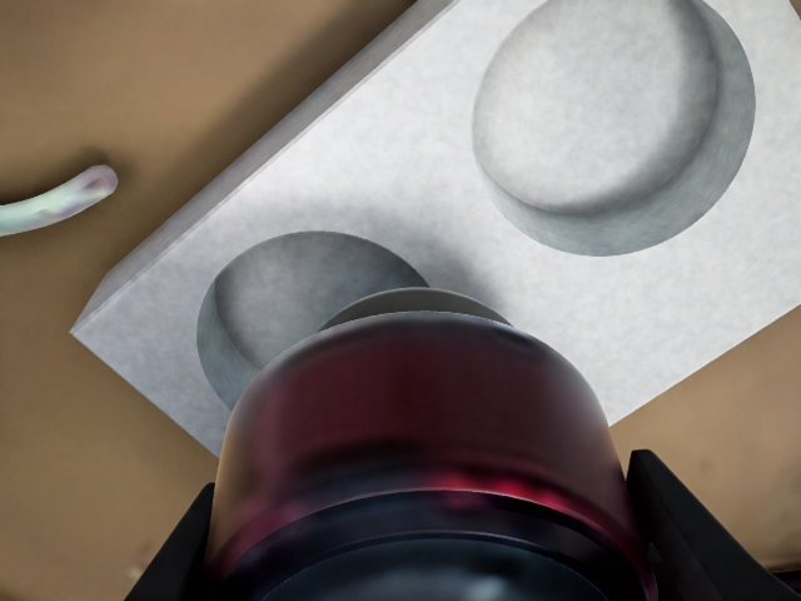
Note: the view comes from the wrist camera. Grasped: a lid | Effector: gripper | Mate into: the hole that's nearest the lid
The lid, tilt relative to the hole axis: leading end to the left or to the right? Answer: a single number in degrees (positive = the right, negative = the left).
-1
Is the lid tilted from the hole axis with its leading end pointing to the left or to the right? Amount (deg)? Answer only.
1° left
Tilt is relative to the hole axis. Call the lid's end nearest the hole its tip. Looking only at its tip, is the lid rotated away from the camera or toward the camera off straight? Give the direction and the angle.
Toward the camera, 7°
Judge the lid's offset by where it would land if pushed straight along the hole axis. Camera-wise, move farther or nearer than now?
Farther
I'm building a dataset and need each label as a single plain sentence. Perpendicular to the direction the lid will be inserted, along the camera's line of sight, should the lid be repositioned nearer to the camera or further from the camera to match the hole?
It should be repositioned further from the camera.
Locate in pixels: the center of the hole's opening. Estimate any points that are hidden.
[323, 347]
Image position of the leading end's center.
[415, 377]
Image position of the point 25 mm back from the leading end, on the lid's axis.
[421, 466]
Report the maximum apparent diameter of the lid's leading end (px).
225
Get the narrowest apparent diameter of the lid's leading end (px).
175
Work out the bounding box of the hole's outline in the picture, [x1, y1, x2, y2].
[196, 230, 448, 448]
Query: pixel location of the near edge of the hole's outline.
[324, 230]
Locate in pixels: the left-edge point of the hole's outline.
[195, 343]
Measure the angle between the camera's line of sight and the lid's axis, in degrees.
40
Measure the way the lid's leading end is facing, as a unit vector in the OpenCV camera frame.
[-0.03, -0.57, 0.82]
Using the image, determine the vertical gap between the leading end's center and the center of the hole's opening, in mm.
13.9
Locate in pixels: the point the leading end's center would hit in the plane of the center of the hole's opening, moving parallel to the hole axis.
[414, 342]
